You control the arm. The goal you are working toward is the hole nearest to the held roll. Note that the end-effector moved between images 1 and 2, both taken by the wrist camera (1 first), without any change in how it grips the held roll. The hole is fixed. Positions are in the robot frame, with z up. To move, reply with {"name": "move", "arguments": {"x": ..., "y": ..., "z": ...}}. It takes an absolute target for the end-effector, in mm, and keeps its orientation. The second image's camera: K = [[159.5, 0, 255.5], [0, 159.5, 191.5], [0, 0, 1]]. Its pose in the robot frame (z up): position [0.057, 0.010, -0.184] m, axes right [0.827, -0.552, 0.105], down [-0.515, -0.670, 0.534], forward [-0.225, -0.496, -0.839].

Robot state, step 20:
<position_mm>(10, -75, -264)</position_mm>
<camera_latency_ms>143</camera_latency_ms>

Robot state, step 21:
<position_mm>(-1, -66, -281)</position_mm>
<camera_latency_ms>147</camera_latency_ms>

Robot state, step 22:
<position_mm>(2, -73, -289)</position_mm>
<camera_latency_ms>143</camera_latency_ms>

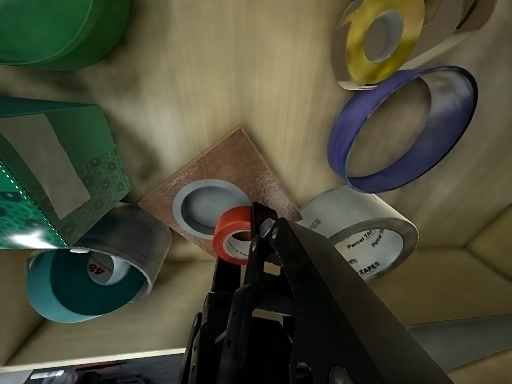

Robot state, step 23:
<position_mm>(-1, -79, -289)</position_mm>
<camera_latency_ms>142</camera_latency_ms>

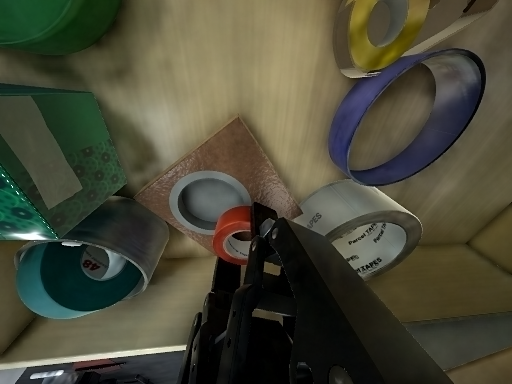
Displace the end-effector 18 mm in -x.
{"name": "move", "arguments": {"x": -19, "y": -79, "z": -289}}
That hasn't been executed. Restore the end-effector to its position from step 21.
{"name": "move", "arguments": {"x": -1, "y": -66, "z": -281}}
